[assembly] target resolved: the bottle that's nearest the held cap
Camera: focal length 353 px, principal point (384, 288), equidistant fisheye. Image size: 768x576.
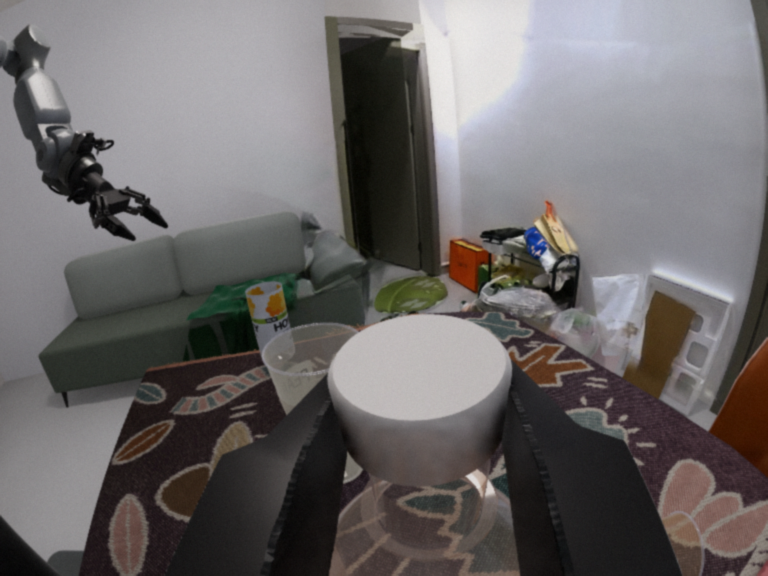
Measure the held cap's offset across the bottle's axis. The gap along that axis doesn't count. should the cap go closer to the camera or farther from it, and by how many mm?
farther from the camera, 4 mm

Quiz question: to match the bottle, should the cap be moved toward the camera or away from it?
Away from it

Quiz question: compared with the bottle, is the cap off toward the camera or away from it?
Toward it

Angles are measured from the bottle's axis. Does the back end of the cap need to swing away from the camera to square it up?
Yes

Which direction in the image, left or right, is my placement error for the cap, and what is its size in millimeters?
Left, 1 mm
